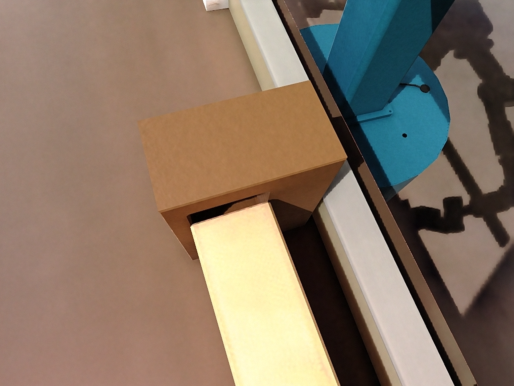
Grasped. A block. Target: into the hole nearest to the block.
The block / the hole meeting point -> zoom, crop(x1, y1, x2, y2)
crop(120, 86, 420, 386)
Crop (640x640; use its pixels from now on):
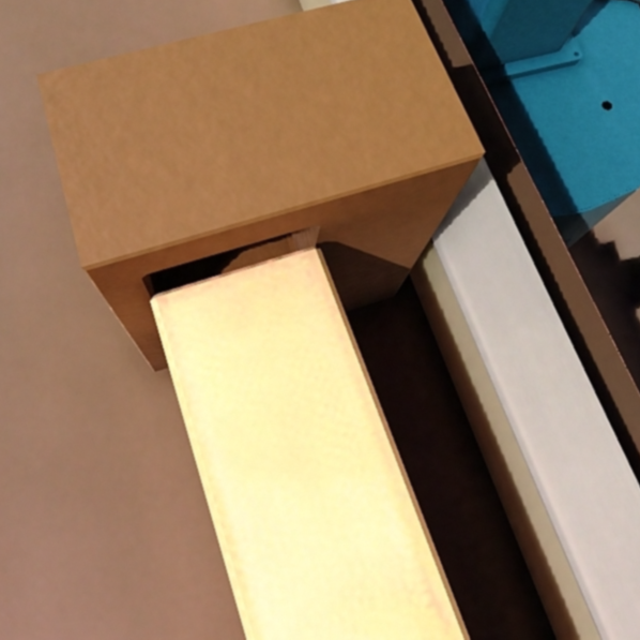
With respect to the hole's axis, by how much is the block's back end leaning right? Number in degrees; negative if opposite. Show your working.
Leading end at [235, 294]
50 mm back along its center line: [317, 541]
If it were straight, that would be at [314, 543]
The difference has a component of 3.7 px right
At about 5.45 px/mm, that's 3.7 / 5.45 = 0.7 mm
Its back end leans asin(0.7 / 50) = 1° that way, so its leading end points left
=> 1
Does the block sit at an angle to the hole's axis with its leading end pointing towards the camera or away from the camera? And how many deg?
Towards, 1 degree
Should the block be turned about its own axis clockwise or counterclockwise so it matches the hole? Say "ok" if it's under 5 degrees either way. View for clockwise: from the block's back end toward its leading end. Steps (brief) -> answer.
Across its leading end, its midline runs from [157, 318] to [310, 271]
Matched to the hole, that would run from [157, 319] to [310, 270]
So it's rolled about 1° clockwise
=> ok
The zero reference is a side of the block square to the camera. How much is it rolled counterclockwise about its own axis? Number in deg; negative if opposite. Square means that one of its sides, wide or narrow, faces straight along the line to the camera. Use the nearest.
-5
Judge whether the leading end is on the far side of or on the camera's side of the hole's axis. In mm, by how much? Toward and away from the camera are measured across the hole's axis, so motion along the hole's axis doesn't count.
Far side, 2.0 mm
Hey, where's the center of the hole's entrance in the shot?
[235, 279]
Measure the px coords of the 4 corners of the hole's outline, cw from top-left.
[140, 276], [320, 223], [307, 281], [163, 325]
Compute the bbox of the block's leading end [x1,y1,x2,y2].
[148, 243, 319, 337]
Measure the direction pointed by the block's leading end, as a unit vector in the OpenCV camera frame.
[-0.33, -0.88, 0.33]
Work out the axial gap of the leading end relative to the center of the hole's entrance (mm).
2.6 mm
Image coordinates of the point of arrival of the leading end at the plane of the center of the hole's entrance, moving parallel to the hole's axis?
[232, 283]
